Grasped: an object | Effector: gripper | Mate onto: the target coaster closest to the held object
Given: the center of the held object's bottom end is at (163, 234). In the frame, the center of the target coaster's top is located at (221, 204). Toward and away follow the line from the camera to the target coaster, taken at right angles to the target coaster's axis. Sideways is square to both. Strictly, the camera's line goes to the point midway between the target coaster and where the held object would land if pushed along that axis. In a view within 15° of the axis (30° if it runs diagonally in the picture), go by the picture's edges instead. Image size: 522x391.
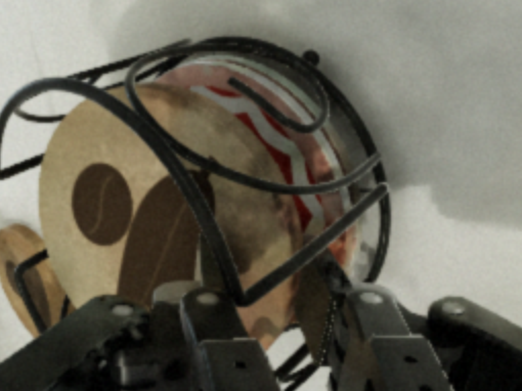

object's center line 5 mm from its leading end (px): (154, 239)
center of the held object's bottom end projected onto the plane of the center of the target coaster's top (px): (220, 201)
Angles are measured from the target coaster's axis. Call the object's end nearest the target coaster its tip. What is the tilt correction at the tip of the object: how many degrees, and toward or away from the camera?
12.7° toward the camera
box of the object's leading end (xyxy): [55, 83, 304, 365]
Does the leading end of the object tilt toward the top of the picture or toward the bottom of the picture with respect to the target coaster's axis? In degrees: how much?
0.1° down
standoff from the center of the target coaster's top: 29 mm
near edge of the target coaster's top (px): (320, 144)
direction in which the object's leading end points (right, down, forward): [0.62, -0.22, 0.76]
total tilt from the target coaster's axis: 12.7°
